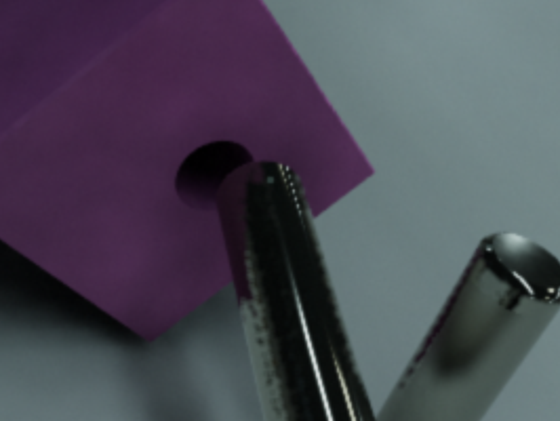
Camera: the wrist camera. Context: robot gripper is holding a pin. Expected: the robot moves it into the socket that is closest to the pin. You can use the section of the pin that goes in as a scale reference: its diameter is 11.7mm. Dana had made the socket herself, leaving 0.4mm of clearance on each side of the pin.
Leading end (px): [258, 191]
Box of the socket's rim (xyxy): [175, 140, 254, 210]

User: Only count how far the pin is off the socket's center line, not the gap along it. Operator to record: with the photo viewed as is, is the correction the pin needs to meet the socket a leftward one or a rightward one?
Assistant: Leftward

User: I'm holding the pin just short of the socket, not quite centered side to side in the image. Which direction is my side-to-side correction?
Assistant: Leftward.

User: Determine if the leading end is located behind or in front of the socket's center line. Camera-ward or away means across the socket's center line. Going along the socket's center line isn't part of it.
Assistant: In front

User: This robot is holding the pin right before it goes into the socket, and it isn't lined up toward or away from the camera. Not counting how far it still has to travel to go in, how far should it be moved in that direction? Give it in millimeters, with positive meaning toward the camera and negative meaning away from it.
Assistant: -6.6 mm
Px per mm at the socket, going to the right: 6.8
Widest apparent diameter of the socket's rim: 84 px
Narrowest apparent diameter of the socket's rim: 65 px
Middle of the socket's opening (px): [215, 176]

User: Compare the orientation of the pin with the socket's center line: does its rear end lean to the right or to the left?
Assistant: Left
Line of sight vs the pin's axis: 42 degrees
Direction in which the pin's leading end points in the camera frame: [-0.25, -0.79, 0.56]
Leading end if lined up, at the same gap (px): [251, 237]
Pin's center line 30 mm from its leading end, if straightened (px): [359, 349]
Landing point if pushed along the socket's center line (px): [220, 131]
